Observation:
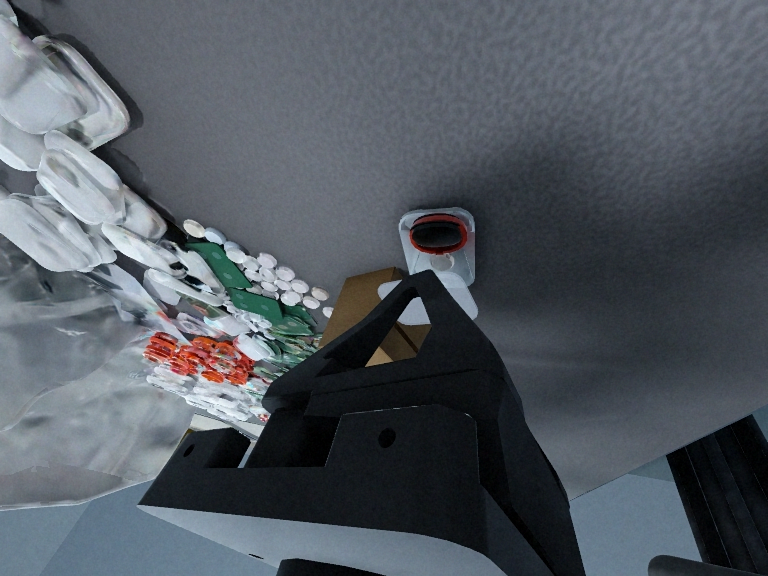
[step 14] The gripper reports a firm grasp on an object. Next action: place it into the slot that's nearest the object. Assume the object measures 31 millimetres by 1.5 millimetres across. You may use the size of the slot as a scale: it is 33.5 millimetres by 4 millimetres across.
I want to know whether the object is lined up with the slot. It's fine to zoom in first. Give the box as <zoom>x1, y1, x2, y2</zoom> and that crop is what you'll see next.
<zoom>260, 180, 490, 410</zoom>
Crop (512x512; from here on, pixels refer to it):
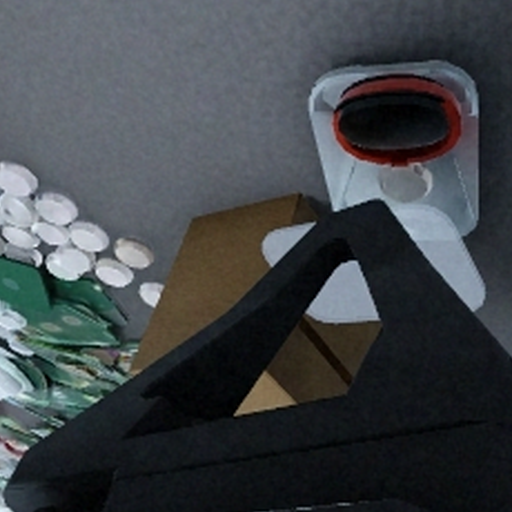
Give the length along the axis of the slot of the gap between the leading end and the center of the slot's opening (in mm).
1.1
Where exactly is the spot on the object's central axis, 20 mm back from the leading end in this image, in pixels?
(354, 272)
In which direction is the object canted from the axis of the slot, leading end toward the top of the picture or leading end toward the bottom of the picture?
up
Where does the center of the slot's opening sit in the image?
(328, 355)
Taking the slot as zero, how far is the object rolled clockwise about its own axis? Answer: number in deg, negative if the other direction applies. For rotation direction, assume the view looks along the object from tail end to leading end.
7
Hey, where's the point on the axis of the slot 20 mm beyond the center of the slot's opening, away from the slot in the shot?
(398, 349)
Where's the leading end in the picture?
(284, 281)
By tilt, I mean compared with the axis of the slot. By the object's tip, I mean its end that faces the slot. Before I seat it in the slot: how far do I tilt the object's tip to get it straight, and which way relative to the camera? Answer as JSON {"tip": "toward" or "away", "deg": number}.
{"tip": "toward", "deg": 6}
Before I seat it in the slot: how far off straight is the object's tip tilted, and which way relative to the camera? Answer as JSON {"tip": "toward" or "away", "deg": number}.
{"tip": "away", "deg": 6}
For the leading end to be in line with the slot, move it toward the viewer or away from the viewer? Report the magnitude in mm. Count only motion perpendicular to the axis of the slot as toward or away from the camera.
20.5 mm away
